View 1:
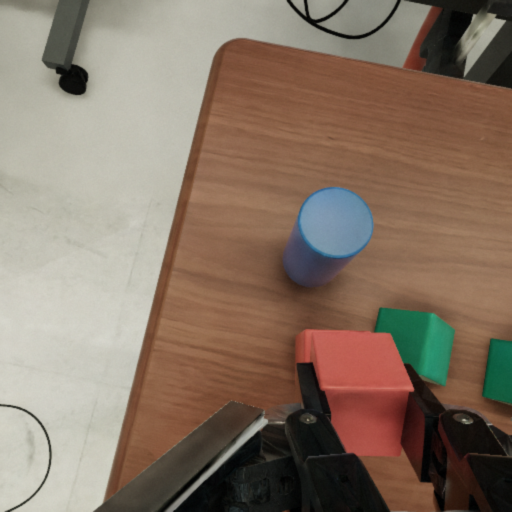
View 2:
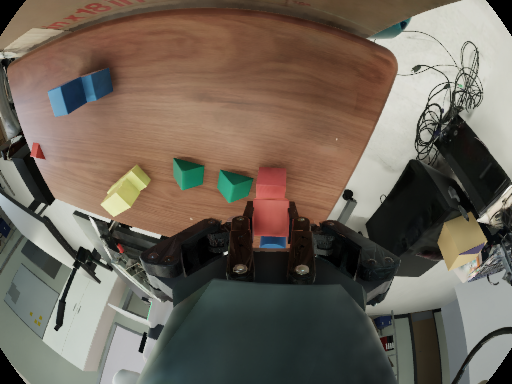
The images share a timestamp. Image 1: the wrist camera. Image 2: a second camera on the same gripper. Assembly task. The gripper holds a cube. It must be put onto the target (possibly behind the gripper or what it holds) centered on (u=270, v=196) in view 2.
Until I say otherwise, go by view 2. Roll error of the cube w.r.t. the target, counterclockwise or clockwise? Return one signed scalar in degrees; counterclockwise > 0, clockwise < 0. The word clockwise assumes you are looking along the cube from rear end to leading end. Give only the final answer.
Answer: +1
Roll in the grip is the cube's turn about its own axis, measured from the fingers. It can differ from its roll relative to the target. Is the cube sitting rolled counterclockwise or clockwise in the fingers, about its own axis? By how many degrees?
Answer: Clockwise, 1°
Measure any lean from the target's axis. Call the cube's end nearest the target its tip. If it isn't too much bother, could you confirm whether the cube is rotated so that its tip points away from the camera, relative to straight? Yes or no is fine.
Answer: Yes
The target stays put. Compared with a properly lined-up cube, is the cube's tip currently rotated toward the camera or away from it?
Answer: The tip is rotated 41° away from the camera.
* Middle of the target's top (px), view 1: (338, 364)
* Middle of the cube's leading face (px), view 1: (347, 363)
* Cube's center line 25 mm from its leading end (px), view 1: (359, 413)
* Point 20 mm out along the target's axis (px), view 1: (350, 363)
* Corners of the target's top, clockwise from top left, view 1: (304, 328), (371, 330), (374, 402), (304, 400)
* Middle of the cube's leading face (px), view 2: (270, 213)
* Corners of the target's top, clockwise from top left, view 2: (255, 184), (286, 186), (283, 207), (256, 205)
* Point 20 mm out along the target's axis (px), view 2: (268, 211)
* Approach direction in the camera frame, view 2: [0.12, -0.67, 0.73]
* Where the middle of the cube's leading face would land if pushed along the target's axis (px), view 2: (272, 196)
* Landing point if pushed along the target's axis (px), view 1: (334, 365)
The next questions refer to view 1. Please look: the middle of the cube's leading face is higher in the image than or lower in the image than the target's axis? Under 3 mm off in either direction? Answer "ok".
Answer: ok
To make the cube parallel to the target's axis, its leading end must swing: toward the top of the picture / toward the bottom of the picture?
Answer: Down
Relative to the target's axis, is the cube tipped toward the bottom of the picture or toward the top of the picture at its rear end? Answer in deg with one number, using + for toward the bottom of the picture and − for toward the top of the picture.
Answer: +41
